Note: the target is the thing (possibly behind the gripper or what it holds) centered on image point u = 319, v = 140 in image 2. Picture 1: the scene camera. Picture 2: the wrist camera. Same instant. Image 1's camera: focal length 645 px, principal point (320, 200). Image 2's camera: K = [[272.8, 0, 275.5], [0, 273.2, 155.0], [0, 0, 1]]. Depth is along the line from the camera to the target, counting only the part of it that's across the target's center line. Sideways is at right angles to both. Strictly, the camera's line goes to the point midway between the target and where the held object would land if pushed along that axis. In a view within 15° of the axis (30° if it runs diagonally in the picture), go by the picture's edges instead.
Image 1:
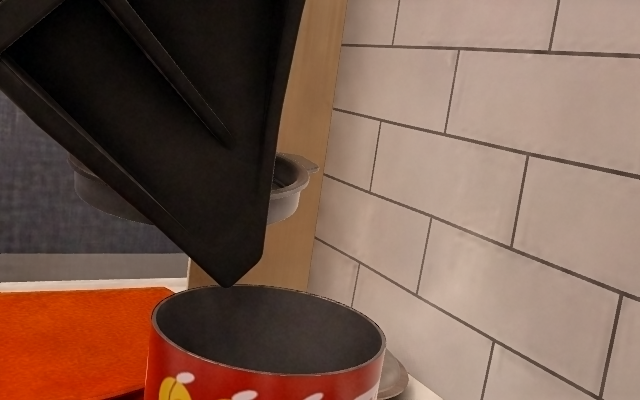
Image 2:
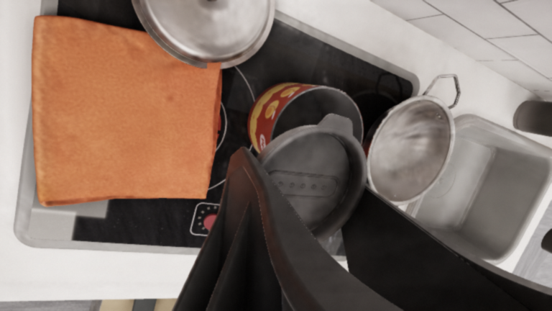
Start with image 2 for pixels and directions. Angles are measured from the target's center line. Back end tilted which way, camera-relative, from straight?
Away from the camera.
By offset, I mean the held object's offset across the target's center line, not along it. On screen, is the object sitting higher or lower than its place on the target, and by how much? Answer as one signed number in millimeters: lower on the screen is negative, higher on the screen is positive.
-25.4 mm
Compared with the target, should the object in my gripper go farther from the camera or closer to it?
It should go farther from the camera.
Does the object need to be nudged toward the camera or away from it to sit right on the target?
Away from it
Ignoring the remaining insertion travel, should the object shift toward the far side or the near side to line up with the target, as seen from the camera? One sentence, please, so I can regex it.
It should shift toward the far side.
